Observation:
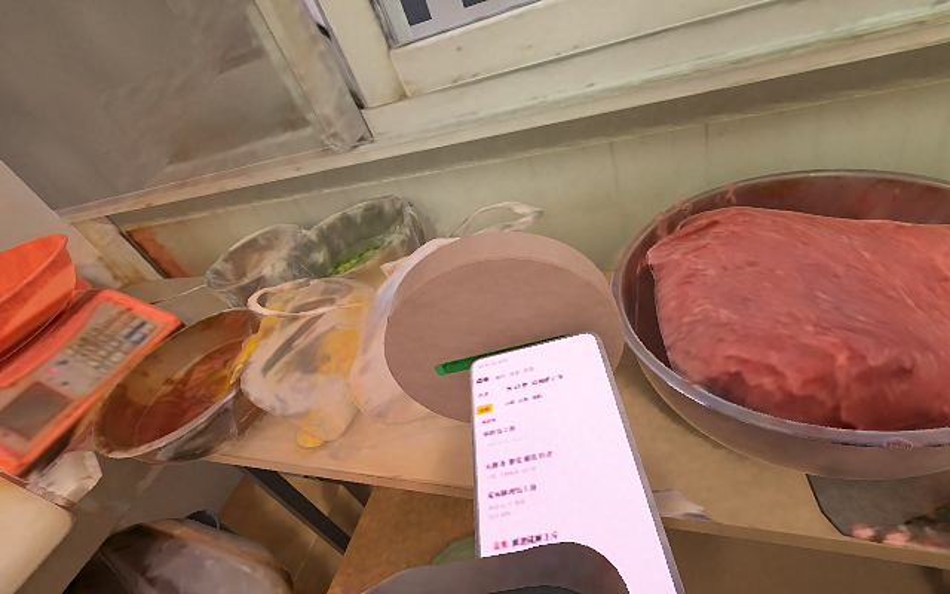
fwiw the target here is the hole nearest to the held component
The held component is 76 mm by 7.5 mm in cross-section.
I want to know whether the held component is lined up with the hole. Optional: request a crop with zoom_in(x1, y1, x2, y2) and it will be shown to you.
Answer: zoom_in(390, 250, 730, 590)
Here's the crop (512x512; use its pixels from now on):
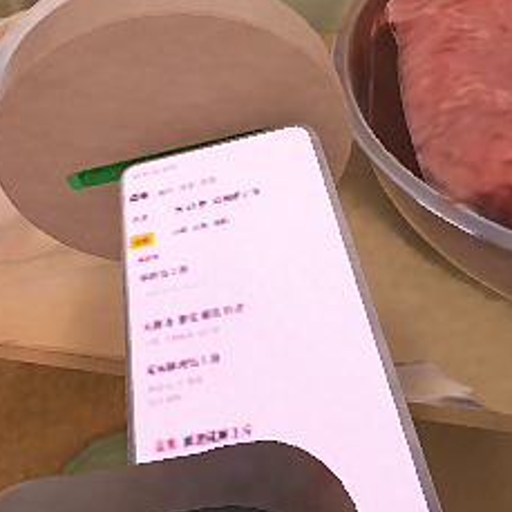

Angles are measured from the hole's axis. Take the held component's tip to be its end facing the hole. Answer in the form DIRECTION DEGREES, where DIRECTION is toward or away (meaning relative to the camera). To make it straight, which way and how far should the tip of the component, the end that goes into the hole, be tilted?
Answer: away 1.8

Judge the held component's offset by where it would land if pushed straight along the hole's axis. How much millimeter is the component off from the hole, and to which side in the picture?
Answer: 17.3 mm to the right

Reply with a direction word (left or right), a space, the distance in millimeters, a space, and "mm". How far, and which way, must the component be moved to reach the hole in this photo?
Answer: left 17.3 mm

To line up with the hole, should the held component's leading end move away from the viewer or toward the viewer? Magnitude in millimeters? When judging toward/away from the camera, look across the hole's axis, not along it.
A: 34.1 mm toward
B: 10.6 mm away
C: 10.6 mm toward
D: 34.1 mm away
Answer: B

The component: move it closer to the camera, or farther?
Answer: Farther

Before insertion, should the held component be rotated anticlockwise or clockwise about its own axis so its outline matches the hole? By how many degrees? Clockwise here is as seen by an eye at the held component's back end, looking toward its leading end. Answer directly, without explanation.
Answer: Clockwise, 0.1°

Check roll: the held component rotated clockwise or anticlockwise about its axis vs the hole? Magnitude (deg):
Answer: Anticlockwise, 0.1°

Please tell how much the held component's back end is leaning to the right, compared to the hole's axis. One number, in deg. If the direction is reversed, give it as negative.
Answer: 1.4

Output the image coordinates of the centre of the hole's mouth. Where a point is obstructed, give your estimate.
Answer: (170, 159)

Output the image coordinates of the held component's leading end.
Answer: (214, 147)

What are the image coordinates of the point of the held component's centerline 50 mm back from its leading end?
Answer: (233, 259)

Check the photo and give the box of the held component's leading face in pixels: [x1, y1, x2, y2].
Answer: [125, 119, 305, 174]

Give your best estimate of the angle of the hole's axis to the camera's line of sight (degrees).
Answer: 46.4°

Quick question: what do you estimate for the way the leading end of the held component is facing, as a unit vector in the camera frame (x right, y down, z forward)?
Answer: [-0.04, -0.65, 0.76]

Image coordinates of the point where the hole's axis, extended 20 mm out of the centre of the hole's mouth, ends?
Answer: (173, 197)

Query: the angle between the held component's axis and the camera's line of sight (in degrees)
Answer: 47.7°

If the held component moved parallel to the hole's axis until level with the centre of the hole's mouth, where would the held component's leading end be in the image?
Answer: (212, 136)

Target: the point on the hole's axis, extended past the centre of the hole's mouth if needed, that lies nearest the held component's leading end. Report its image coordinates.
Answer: (171, 170)

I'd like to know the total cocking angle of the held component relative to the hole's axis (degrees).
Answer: 2.3°
